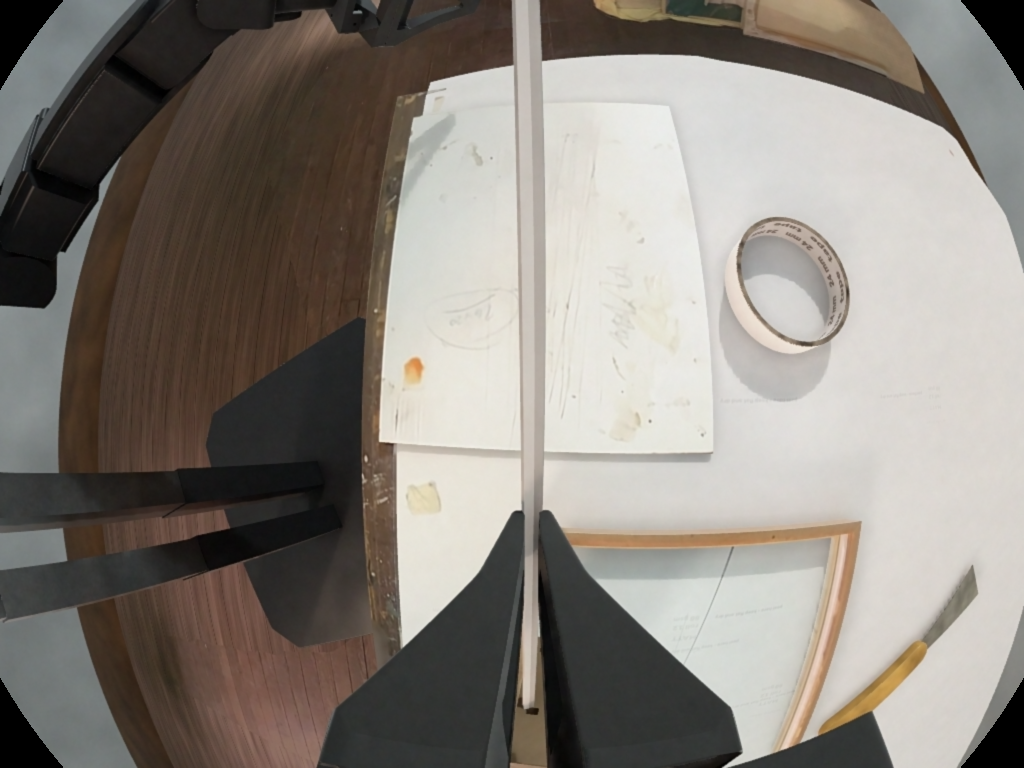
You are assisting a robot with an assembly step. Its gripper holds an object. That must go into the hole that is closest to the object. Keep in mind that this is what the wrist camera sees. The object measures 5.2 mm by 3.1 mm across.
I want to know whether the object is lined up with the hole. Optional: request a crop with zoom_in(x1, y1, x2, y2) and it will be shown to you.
zoom_in(480, 668, 580, 768)
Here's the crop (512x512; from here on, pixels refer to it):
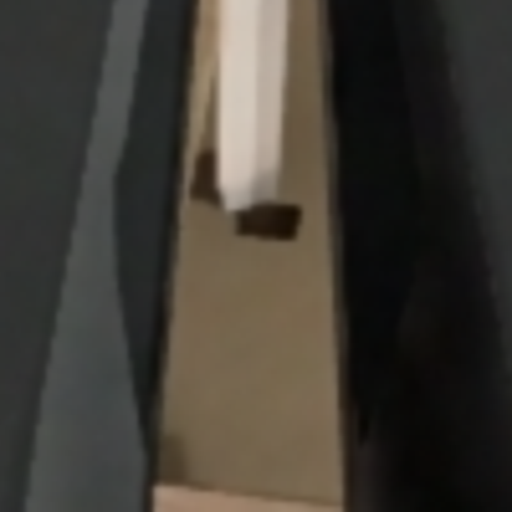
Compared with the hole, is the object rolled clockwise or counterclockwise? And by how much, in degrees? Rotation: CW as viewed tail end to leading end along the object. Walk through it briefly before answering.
Across its leading end, its midline runs from (221, 198) to (274, 187)
Matched to the hole, that would run from (221, 189) to (275, 196)
So it's rolled about 23° counterclockwise
Final answer: counterclockwise, 23°
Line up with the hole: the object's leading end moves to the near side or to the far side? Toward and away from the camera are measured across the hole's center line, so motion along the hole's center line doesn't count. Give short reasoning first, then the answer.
Leading end at (248, 193), hole at (266, 220)
Gap along the axis ≈ 0.1 mm
Pushed straight in, it lands at (248, 193)
Its miss has a component of 26.6 px to the far side
Scale that way ≈ 8.85 px/mm
Offset = 26.6 / 8.85 = 3.0 mm
Final answer: near side
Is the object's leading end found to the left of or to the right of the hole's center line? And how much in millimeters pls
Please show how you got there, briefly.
Leading end at (248, 193), hole at (266, 220)
Gap along the axis ≈ 0.1 mm
Pushed straight in, it lands at (248, 193)
Its miss has a component of 19.4 px left
Scale that way ≈ 10.52 px/mm
Offset = 19.4 / 10.52 = 1.8 mm
Final answer: left, 1.8 mm
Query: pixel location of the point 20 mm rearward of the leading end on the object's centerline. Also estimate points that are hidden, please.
(250, 116)
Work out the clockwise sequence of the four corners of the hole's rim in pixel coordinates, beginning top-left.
(237, 197), (302, 205), (296, 242), (230, 234)
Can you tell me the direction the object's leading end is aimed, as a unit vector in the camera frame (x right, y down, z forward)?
[0.02, 0.92, 0.39]
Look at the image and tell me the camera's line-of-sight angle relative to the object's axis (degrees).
22°
